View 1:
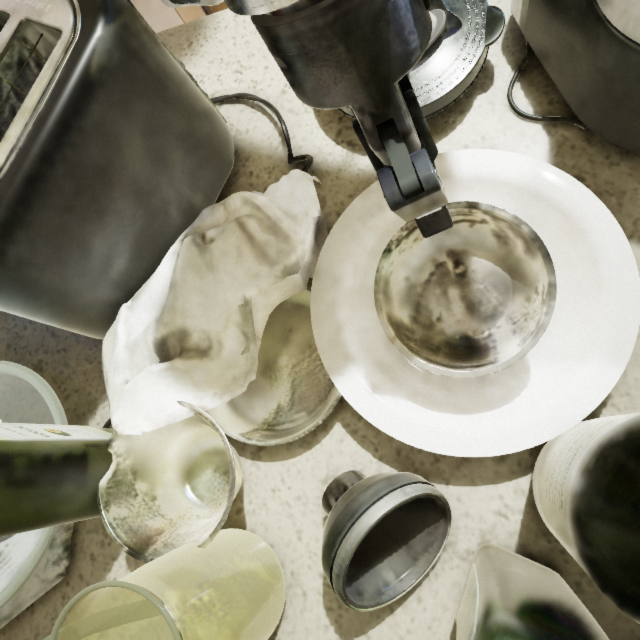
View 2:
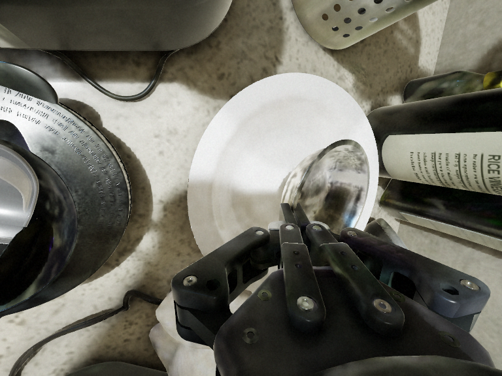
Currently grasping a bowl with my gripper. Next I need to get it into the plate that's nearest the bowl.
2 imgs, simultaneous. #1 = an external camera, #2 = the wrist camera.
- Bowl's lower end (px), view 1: (462, 291)
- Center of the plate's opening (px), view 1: (462, 293)
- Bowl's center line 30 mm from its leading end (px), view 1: (460, 290)
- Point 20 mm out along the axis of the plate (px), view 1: (462, 285)
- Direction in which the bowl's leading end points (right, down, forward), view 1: [0.30, -0.03, 0.95]
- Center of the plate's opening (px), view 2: (301, 193)
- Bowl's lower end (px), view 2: (307, 195)
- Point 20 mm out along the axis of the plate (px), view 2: (314, 197)
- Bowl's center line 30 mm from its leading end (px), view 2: (334, 204)
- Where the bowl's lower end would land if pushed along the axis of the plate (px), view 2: (302, 193)
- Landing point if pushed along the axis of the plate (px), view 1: (463, 294)
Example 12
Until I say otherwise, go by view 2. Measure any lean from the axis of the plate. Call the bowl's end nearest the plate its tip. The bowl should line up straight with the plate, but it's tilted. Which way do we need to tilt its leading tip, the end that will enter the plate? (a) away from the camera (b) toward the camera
a
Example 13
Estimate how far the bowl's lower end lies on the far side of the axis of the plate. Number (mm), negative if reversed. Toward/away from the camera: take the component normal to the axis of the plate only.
+0.8
